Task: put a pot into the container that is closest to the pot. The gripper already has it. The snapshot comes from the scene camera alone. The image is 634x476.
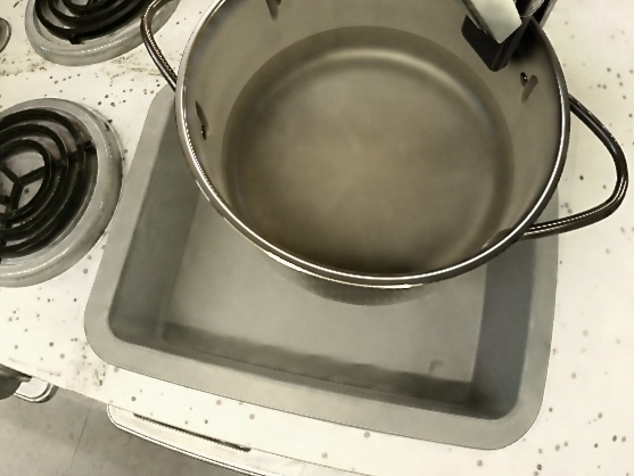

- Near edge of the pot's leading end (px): (353, 290)
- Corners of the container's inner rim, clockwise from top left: (175, 90), (534, 130), (514, 424), (100, 334)
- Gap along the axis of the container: 70.1 mm
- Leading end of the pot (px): (367, 163)
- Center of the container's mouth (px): (336, 235)
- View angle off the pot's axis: 27°
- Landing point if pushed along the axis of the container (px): (358, 223)
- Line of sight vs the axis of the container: 19°
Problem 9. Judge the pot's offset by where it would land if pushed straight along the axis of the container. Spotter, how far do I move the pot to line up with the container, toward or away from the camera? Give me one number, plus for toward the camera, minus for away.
+7.9 mm
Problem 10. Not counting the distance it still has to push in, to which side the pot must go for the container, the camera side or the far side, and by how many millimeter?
To the camera side, 7.9 mm.
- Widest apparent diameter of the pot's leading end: 245 px
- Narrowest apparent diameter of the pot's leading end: 229 px
